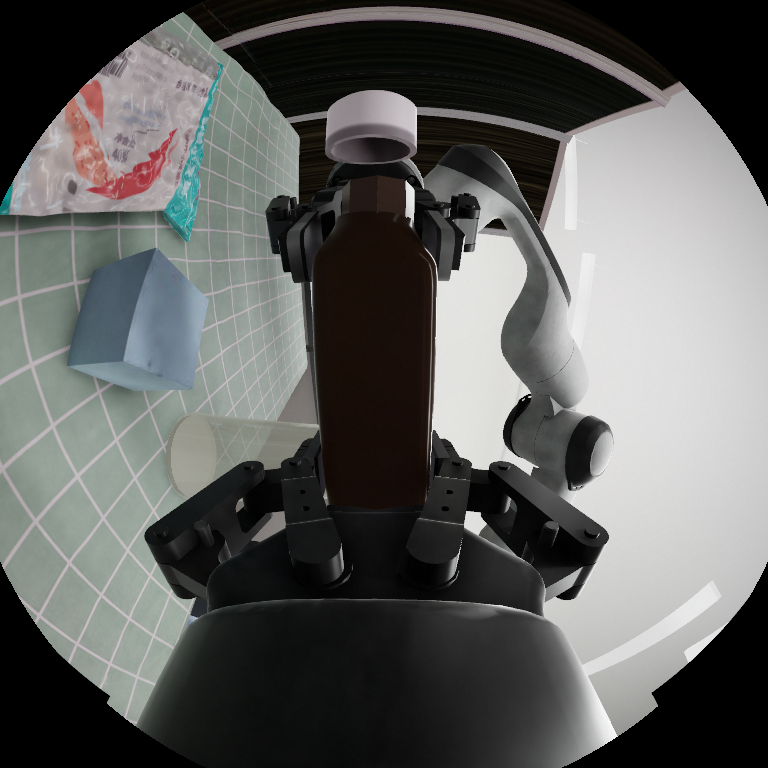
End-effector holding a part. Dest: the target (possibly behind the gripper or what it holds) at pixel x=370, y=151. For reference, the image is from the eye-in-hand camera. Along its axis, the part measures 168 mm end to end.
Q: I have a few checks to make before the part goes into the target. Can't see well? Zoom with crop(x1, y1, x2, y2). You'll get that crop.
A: crop(180, 80, 520, 420)
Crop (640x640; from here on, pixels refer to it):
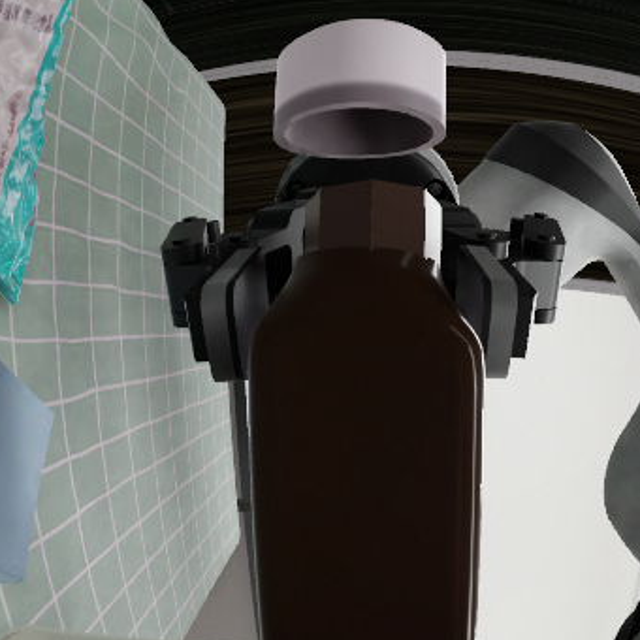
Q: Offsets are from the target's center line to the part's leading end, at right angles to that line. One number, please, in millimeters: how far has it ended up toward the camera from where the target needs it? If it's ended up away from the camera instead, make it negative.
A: -7 mm
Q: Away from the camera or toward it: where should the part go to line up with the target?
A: Toward it
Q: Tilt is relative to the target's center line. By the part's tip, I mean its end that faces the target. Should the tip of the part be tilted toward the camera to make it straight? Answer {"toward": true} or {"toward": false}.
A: {"toward": true}
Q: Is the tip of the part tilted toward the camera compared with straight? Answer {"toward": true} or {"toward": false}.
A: {"toward": false}
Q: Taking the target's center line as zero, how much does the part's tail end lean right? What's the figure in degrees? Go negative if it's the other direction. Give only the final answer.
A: -1.0
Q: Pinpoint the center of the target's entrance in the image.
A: (359, 133)
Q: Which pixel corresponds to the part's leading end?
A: (373, 204)
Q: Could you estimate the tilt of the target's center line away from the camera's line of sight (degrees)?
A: 69.7°
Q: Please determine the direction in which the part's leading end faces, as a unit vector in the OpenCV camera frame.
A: [0.01, -0.95, -0.30]
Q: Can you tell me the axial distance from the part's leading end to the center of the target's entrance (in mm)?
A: 16 mm
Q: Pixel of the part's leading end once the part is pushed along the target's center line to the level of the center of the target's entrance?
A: (373, 143)
